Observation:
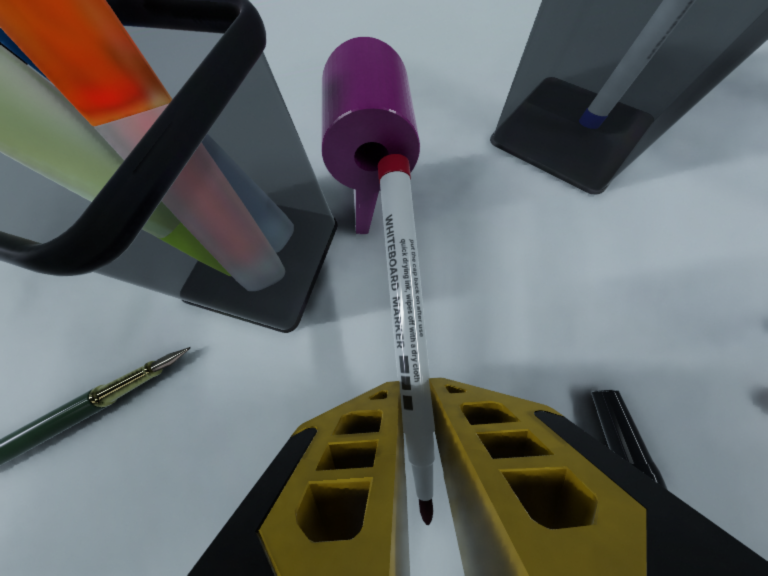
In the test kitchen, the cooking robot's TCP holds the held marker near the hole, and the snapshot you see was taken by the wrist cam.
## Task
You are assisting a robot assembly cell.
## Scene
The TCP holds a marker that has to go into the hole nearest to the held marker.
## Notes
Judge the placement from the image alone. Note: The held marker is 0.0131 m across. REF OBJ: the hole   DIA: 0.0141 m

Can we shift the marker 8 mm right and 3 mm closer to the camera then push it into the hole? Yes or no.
No. That move goes the wrong way. Tilt the marker's back end 11 deg closer to the camera, pivoting on its leading end. Shift the marker 8 mm left and 3 mm closer to the camera. Then slide it straight in.
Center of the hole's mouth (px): [371, 157]
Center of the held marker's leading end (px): [393, 164]
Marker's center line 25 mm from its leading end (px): [398, 221]
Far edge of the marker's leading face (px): [393, 174]
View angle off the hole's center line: 42 deg
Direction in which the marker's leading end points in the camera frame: [-0.08, -0.98, 0.15]
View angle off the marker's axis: 54 deg
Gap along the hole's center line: 2 mm
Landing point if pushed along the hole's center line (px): [392, 160]
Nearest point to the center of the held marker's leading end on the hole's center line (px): [372, 161]
